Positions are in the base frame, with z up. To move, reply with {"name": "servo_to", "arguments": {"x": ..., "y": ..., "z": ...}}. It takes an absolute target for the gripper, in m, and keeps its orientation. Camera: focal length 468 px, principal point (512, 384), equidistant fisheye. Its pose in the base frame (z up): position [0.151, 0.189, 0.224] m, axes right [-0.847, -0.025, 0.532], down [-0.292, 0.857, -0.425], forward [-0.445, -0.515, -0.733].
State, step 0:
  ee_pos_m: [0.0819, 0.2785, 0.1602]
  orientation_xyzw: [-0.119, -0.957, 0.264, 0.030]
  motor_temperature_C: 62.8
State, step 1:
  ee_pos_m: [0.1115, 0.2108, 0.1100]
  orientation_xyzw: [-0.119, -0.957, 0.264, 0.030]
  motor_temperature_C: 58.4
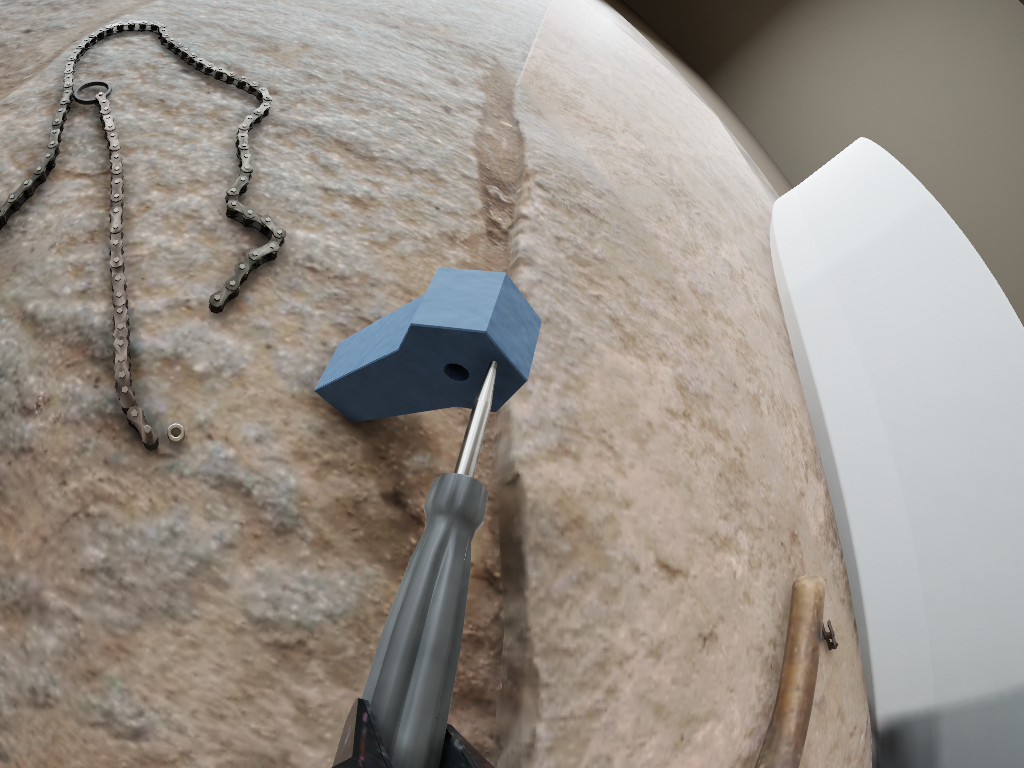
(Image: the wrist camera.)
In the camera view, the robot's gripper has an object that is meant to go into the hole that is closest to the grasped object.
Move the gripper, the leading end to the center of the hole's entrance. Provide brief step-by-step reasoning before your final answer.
Now at [0.1115, 0.2108, 0.1100]
Move by [0.0066, -0.0029, -0.0177]
x: 0.1115 + 0.0066 = 0.1181
y: 0.2108 - 0.0029 = 0.2079
z: 0.1100 - 0.0177 = 0.0923
Final answer: {"name": "servo_to", "arguments": {"x": 0.1181, "y": 0.2079, "z": 0.0923}}
